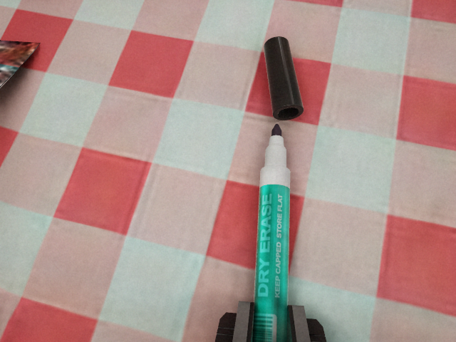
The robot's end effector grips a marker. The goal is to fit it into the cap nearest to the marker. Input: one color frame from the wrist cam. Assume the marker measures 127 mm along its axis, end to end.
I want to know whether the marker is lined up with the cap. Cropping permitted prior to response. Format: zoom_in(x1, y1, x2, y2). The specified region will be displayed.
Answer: zoom_in(230, 80, 330, 180)
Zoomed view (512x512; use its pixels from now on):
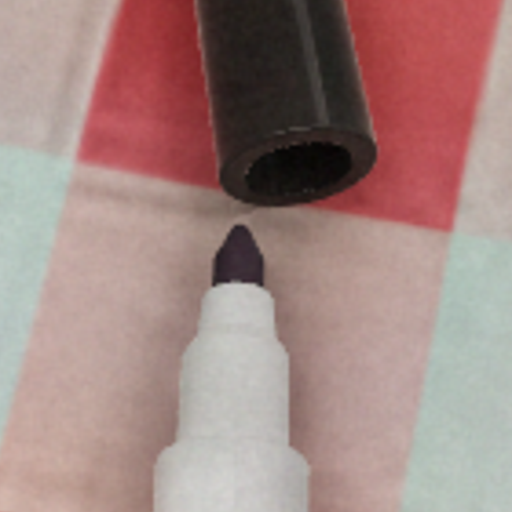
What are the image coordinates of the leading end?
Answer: [240, 226]
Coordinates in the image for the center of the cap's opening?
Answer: [298, 170]
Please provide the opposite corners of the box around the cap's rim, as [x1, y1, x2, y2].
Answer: [245, 143, 352, 195]
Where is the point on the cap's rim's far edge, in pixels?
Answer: [301, 194]
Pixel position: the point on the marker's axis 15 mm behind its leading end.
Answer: [235, 358]
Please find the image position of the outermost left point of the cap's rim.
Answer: [245, 180]
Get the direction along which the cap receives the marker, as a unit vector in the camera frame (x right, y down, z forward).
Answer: [-0.10, -0.93, 0.35]
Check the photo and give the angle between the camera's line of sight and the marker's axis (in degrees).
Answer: 61
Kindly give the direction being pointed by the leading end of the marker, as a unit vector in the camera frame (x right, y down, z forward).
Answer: [0.08, -0.92, 0.38]
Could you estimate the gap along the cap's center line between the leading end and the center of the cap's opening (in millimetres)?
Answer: 5.4
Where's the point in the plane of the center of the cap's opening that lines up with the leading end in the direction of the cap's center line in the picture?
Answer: [232, 179]
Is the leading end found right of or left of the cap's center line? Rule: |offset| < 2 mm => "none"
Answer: Left
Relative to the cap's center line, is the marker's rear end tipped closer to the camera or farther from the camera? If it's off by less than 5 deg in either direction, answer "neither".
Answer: neither
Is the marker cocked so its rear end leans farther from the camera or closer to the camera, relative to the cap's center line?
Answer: Closer
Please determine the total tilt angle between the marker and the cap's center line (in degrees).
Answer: 10
